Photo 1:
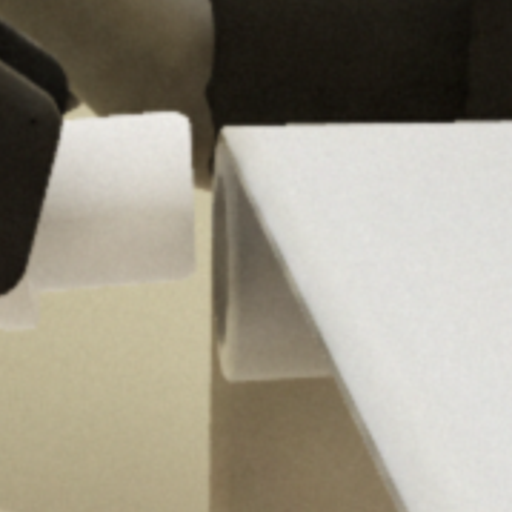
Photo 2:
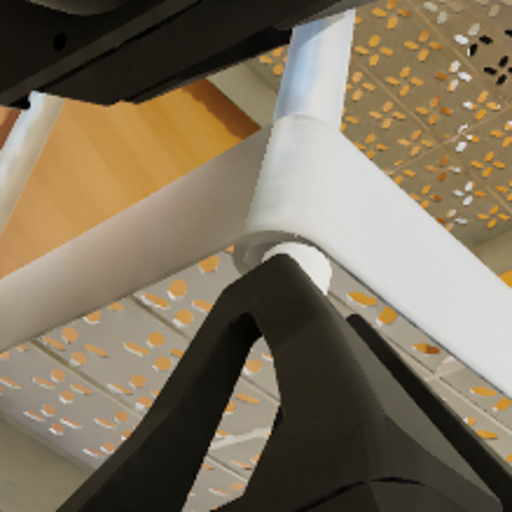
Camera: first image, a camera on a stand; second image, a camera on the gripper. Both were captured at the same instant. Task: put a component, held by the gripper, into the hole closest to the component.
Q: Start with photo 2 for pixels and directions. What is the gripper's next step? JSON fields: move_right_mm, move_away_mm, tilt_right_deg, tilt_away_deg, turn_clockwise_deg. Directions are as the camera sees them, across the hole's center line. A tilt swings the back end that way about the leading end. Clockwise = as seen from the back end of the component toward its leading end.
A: {"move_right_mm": -3.3, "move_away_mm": 4.2, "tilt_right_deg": 3, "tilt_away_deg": 0, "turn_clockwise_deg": 0}
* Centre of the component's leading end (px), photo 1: (192, 195)
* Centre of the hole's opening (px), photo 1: (222, 261)
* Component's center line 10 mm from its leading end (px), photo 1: (62, 206)
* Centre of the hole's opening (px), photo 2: (279, 264)
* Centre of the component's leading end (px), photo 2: (297, 263)
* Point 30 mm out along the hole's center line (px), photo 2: (250, 395)
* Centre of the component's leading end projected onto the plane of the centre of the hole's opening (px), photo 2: (299, 254)
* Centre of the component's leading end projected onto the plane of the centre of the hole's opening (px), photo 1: (221, 193)
